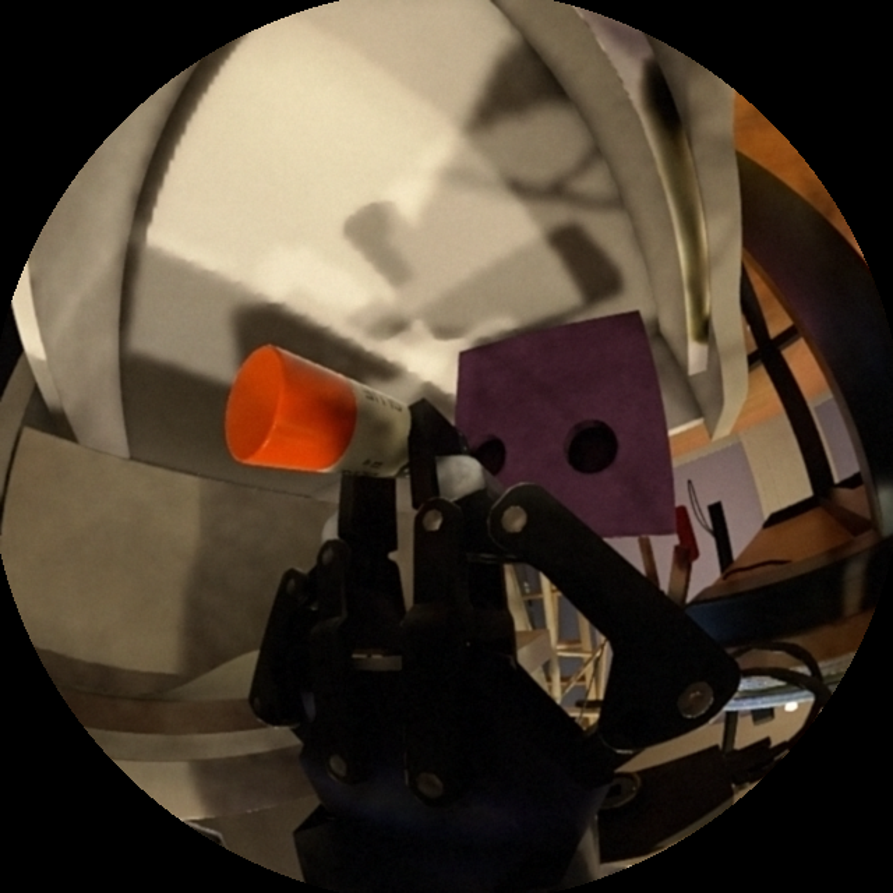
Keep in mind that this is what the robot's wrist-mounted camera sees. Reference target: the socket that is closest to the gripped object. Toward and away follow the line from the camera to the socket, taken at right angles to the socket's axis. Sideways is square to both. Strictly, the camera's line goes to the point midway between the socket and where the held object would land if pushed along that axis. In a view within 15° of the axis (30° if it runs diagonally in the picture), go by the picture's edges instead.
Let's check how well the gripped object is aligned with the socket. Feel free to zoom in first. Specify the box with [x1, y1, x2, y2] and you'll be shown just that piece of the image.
[180, 350, 500, 670]
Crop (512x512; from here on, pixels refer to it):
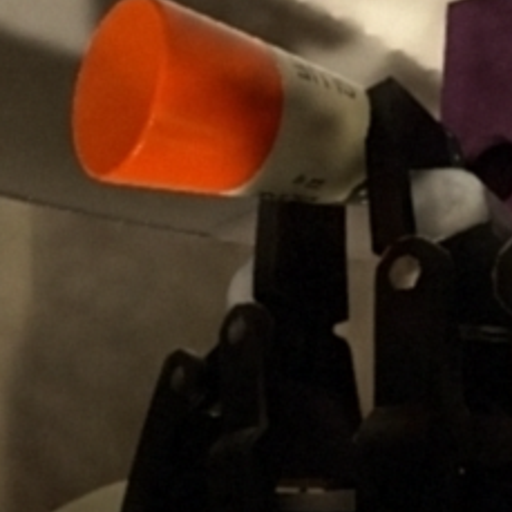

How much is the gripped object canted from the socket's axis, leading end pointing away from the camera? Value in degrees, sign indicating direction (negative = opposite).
11

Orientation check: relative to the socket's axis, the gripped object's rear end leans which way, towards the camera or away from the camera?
Towards

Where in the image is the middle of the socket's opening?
(485, 171)

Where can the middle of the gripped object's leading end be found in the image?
(422, 164)

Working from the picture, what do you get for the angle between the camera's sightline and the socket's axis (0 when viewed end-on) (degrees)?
31°

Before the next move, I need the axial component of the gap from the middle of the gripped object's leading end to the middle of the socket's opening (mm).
36.1 mm

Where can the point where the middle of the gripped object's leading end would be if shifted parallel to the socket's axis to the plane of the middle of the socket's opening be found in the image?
(481, 191)
